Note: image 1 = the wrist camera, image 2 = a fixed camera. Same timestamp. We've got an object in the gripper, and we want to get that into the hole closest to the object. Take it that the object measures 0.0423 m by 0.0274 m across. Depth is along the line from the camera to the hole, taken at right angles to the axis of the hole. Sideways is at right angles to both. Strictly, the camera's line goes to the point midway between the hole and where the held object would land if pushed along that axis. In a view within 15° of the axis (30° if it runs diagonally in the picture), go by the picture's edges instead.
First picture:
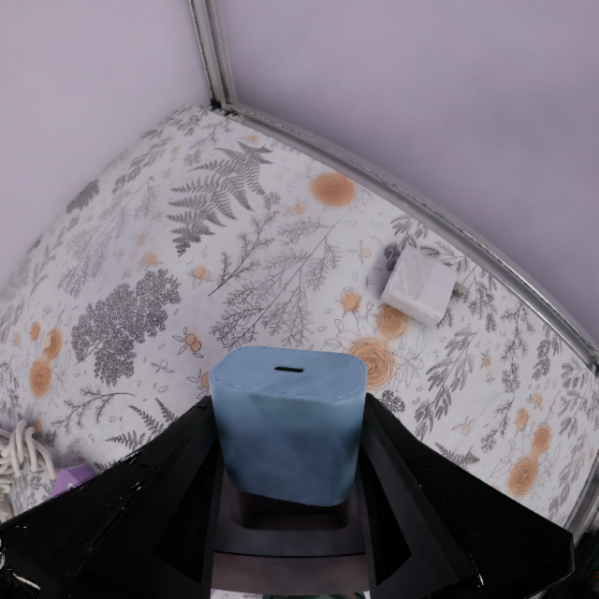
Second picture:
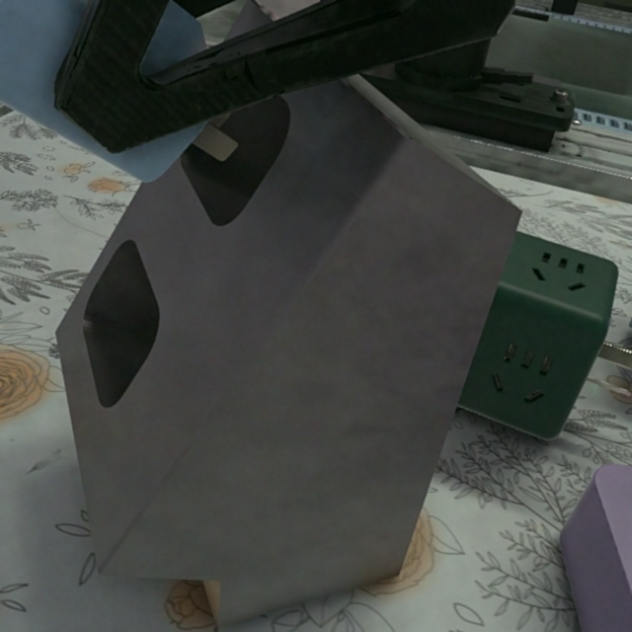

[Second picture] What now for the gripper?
Tilt the object's back end 5.5° down in the image, pivoting on its leading end. Roll it 12.5° counterclockwise, as seen from its back end. Then guide it straight in.
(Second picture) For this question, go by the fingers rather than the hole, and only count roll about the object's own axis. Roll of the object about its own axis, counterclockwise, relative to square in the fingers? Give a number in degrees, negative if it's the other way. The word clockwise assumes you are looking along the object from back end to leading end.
-12.9
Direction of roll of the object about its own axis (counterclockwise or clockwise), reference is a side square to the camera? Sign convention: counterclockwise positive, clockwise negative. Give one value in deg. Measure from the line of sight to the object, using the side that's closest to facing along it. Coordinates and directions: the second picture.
-23.0
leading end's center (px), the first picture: [293, 497]
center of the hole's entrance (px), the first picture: [292, 498]
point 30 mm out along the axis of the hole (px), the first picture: [290, 438]
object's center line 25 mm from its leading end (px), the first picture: [291, 453]
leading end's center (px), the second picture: [227, 136]
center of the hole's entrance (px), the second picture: [229, 137]
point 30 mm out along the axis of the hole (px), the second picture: [114, 77]
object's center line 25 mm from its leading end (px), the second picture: [138, 76]
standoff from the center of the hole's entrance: 1 mm
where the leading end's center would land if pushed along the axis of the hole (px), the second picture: [229, 137]
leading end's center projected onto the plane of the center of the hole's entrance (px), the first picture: [293, 498]
